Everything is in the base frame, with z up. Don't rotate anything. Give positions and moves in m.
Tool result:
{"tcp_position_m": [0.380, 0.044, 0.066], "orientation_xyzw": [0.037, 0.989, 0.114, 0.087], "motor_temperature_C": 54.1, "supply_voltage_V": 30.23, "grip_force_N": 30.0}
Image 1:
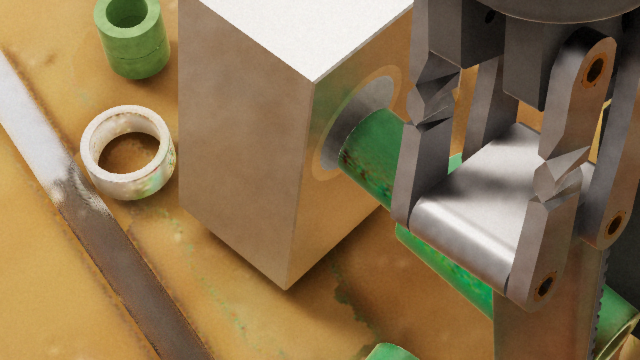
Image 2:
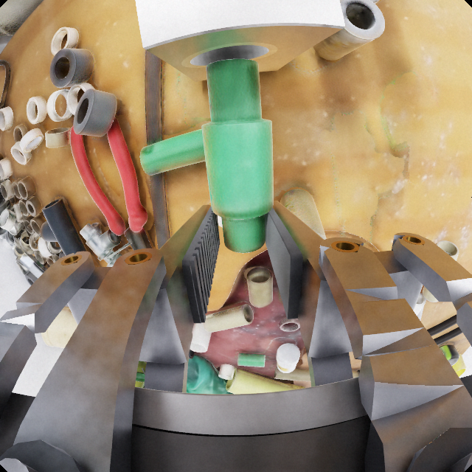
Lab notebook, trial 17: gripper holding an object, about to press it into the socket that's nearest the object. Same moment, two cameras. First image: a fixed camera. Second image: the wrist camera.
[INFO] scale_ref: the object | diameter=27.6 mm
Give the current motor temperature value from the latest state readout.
54.1 C
